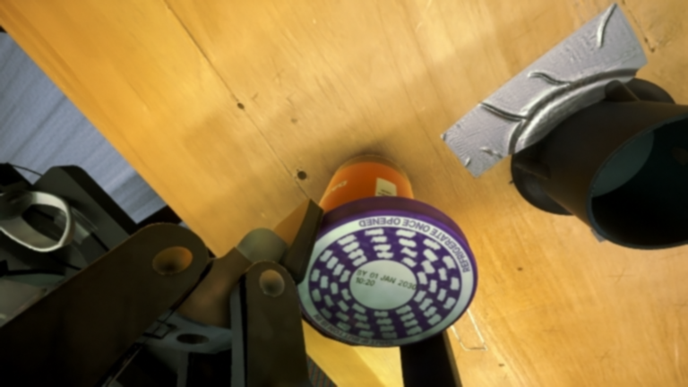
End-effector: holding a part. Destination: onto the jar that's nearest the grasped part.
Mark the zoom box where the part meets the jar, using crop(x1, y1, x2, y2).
crop(260, 17, 630, 387)
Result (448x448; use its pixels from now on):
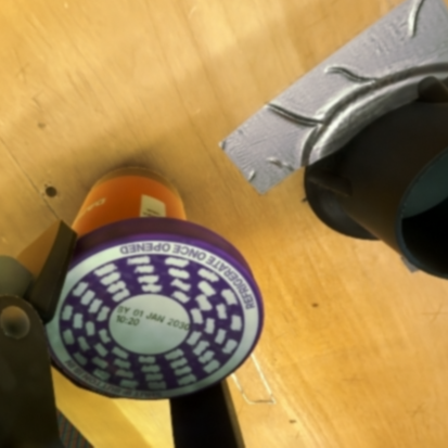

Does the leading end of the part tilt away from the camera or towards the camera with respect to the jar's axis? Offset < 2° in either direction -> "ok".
ok

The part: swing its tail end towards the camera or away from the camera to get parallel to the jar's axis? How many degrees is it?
0°

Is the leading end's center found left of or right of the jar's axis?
right

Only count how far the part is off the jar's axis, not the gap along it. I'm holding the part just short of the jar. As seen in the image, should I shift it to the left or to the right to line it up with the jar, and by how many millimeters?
To the left, 10.0 mm

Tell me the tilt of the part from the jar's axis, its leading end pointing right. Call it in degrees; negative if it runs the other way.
-7

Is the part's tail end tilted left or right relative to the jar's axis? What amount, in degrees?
7° right

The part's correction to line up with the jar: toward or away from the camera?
Away

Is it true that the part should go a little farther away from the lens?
Yes
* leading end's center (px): (146, 309)
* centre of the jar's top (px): (114, 348)
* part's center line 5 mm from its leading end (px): (148, 320)
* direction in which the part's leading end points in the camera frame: [0.04, -0.44, 0.90]
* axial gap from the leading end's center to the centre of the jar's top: 9.1 mm
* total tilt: 7°
